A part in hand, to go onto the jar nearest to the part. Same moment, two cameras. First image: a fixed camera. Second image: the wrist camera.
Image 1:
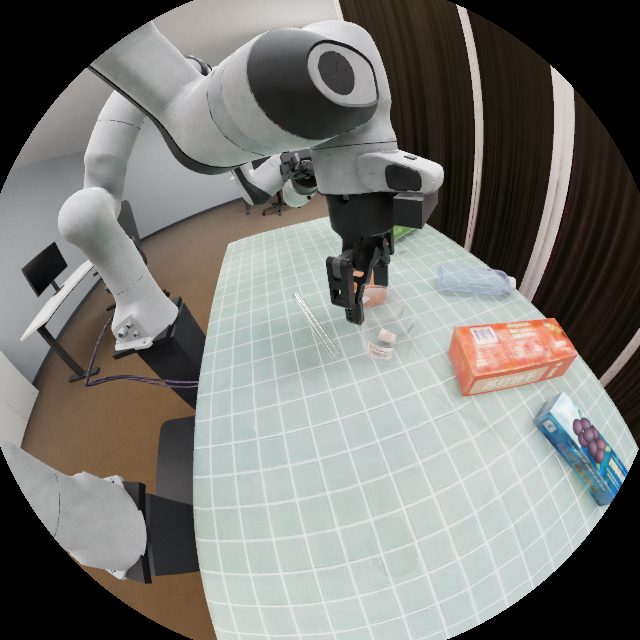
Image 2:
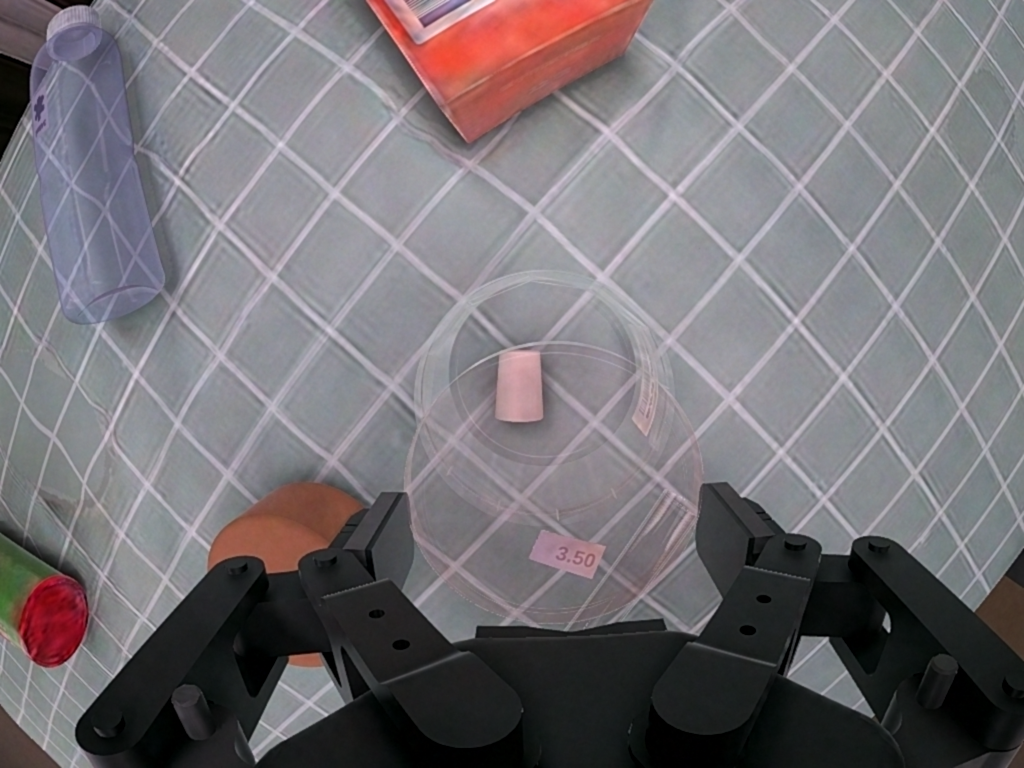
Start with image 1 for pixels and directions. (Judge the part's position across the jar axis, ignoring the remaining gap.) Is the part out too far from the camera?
Yes

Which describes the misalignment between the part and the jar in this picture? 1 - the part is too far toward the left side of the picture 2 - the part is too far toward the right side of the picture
1

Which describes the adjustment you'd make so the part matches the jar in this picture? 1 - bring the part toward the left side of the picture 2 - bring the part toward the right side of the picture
2
